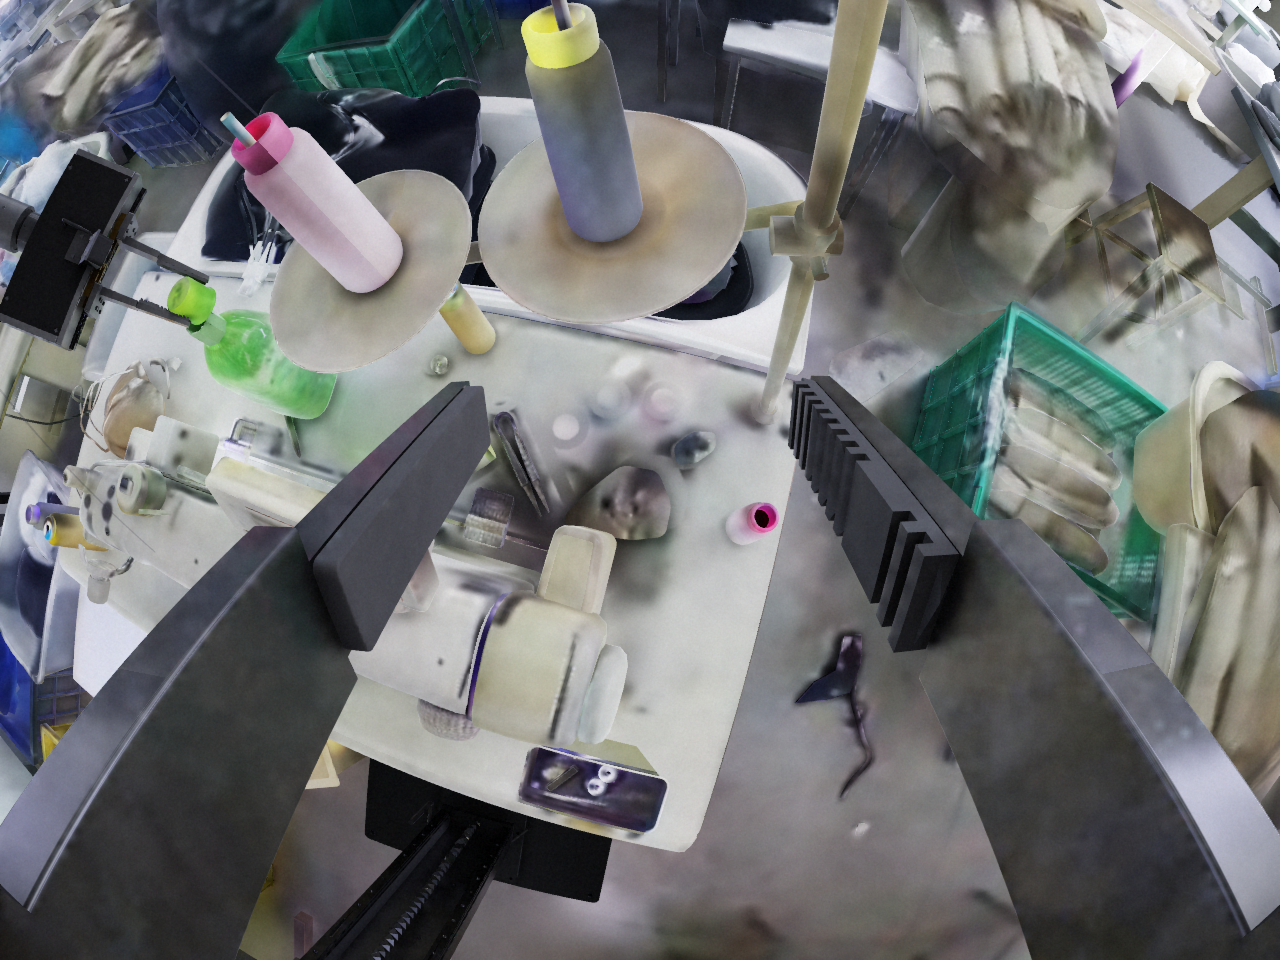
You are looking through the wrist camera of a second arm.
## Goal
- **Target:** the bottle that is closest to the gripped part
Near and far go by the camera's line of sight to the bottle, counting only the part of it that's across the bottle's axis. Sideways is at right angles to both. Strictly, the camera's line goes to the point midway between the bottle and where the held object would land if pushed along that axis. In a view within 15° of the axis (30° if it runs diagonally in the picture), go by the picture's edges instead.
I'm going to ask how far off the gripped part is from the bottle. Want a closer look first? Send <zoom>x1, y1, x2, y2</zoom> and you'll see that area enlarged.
<zoom>150, 260, 250, 360</zoom>
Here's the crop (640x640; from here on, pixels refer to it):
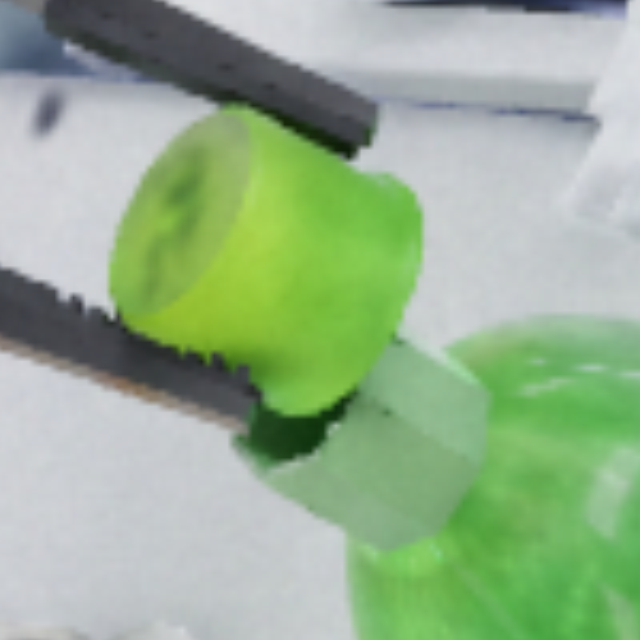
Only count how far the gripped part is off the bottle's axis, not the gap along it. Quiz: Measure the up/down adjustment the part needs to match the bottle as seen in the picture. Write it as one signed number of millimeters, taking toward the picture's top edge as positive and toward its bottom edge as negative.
-13.3 mm
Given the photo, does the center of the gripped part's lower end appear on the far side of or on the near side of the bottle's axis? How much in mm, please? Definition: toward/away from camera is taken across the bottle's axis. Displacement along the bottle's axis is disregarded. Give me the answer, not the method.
near side, 2.1 mm
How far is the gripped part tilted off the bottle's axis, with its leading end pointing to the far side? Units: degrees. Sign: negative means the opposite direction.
-1
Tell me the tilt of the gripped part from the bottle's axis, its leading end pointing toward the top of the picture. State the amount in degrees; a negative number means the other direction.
+1
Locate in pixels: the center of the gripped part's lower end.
[339, 296]
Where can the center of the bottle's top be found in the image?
[299, 381]
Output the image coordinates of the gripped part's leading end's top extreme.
[405, 182]
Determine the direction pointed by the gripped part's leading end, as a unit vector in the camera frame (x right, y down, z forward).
[0.04, 0.16, 0.99]
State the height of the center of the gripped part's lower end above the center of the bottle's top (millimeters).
3.2 mm
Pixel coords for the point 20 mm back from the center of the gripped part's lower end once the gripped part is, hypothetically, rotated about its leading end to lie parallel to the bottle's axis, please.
[253, 239]
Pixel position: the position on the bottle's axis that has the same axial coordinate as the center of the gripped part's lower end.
[286, 373]
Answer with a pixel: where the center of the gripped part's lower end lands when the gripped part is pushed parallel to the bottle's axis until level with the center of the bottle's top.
[352, 305]
